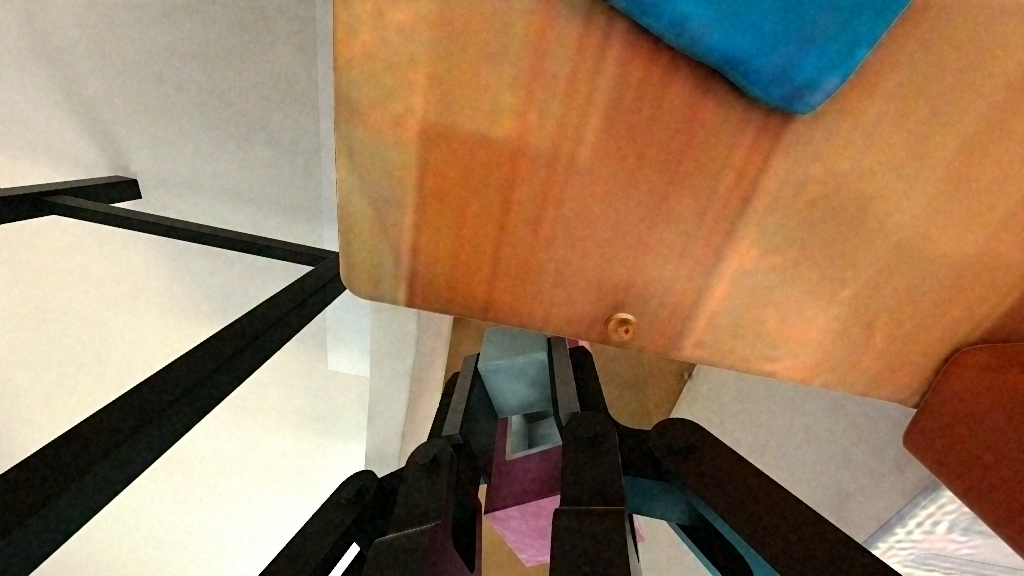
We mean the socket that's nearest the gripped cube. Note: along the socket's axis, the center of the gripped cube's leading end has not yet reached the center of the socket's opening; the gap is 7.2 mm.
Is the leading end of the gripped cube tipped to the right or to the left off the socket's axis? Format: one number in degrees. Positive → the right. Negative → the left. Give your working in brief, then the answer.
Leading end at (530, 390)
20 mm back along its center line: (516, 347)
If it were straight, that would be at (507, 350)
The difference has a component of 8.8 px to the right
At about 2.8 px/mm, that's 8.8 / 2.8 = 3.1 mm
Its back end leans asin(3.1 / 20) = 9° that way, so its leading end points to the left
So: -9

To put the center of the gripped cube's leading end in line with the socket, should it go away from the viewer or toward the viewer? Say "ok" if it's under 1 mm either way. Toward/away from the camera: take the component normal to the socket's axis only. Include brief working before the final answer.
Leading end at (530, 390), socket at (542, 415)
Gap along the axis ≈ 7.2 mm
Pushed straight in, it lands at (538, 403)
Its miss has a component of 12.5 px away from the viewer
Scale that way ≈ 1.83 px/mm
Offset = 12.5 / 1.83 = 6.8 mm
So: Toward

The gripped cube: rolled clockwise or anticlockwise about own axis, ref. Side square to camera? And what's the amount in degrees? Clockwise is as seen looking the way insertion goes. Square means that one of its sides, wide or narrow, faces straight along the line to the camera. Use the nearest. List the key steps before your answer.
Across its leading end, its midline runs from (501, 396) to (561, 384)
Square to the camera, that would run from (501, 401) to (560, 379)
So it's rolled about 13° clockwise
So: Clockwise, 13°
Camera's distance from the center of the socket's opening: 13.4 cm
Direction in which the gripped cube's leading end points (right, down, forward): [0.29, 0.88, 0.39]
